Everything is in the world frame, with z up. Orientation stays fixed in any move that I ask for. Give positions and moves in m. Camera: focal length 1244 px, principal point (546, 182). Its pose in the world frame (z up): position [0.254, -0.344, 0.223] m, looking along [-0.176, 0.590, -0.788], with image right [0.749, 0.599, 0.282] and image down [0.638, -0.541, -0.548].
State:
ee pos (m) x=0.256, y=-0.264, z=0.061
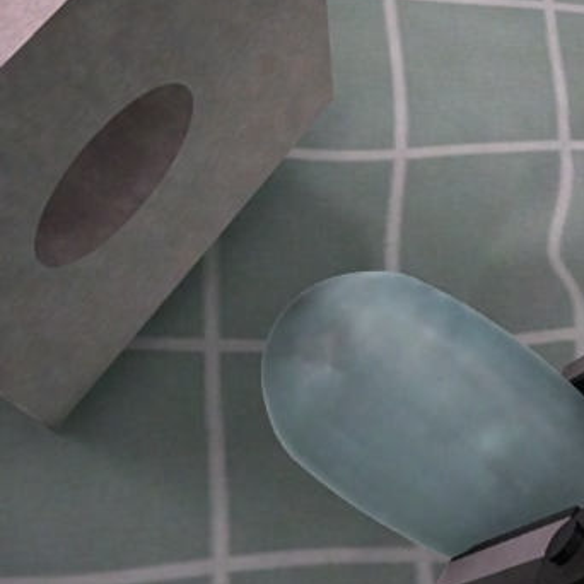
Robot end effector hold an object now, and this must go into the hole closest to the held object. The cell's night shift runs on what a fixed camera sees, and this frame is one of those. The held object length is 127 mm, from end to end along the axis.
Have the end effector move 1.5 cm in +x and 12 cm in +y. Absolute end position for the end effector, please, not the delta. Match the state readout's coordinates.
x=0.271, y=-0.144, z=0.061

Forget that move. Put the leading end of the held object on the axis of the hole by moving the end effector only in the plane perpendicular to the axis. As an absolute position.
x=0.256, y=-0.262, z=0.063
